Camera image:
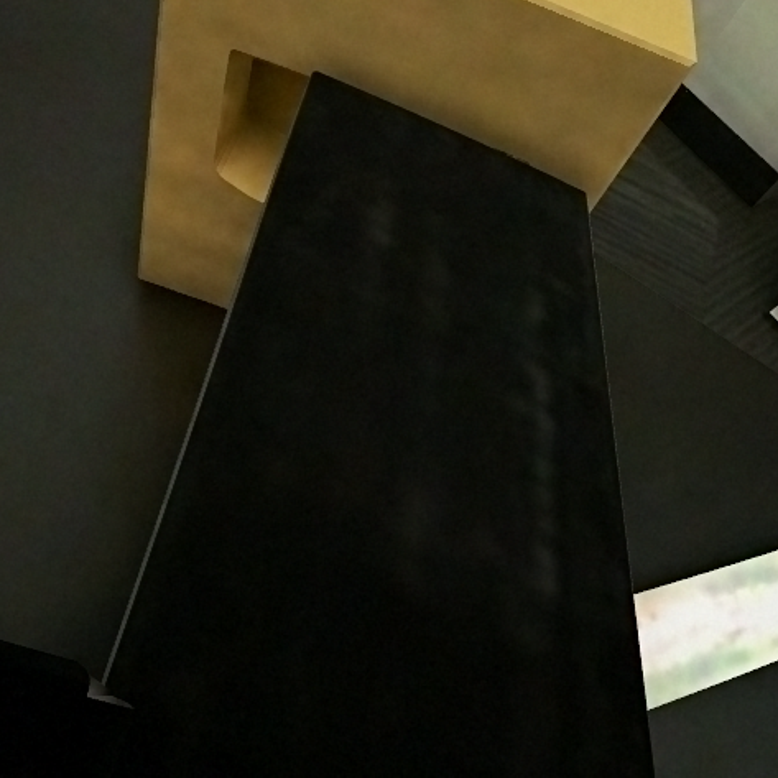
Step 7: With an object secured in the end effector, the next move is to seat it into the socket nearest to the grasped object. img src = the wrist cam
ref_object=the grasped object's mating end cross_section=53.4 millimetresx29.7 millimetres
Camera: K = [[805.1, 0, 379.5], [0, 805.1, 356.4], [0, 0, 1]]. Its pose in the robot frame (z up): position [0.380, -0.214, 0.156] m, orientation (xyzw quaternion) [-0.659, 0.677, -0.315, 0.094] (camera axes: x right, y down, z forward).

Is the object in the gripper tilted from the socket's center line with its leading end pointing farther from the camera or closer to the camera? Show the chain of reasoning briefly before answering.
Leading end at (421, 192)
50 mm back along its center line: (395, 392)
If it were straight, that would be at (367, 408)
The difference has a component of 21.1 px closer to the camera
At about 3.91 px/mm, that's 21.1 / 3.91 = 5.4 mm
Its tail end leans asin(5.4 / 50) = 6° that way, so its leading end points farther from the camera
=> Farther
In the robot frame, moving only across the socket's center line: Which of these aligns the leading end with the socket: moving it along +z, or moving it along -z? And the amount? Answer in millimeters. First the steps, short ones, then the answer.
Move right ≈ -12.1 mm, along [-0.32, -0.95, 0.09]
Move farther from the camera ≈ 2.0 mm, along [-0.03, -0.08, -1.00]
z: -12.1 × 0.09 + 2.0 × -1.0 = -3.1 mm
=> 3.1 mm -z
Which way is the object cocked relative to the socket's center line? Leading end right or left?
Left
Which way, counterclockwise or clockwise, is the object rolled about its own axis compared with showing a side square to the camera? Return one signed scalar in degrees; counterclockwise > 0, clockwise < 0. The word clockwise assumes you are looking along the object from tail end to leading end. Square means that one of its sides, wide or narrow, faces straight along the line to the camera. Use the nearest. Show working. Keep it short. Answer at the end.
Across its leading end, its midline runs from (287, 135) to (546, 245)
Square to the camera, that would run from (280, 175) to (563, 210)
So it's rolled about 19° clockwise
=> -19
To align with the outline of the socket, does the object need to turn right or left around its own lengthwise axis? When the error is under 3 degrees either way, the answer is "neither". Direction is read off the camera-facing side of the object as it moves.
Left
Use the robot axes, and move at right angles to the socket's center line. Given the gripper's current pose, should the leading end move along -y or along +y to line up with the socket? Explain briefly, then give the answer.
Move right ≈ -12.1 mm, along [-0.32, -0.95, 0.09]
Move farther from the camera ≈ 2.0 mm, along [-0.03, -0.08, -1.00]
y: -12.1 × -0.95 + 2.0 × -0.08 = 11.3 mm
=> +y
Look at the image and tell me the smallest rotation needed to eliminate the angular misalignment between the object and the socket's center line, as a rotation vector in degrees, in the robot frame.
[-2, -6, -3]
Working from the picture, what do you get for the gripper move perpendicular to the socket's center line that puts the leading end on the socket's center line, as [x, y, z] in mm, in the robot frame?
[3.7, 11.2, -3.1]
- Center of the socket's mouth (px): (360, 173)
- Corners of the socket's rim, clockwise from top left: (230, 45), (533, 161), (465, 276), (208, 182)
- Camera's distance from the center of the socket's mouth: 15.7 cm
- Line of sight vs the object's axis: 35 degrees
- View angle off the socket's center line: 40 degrees
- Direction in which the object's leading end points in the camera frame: [0.11, -0.72, 0.69]
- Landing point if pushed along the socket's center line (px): (423, 183)
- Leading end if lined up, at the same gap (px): (357, 182)
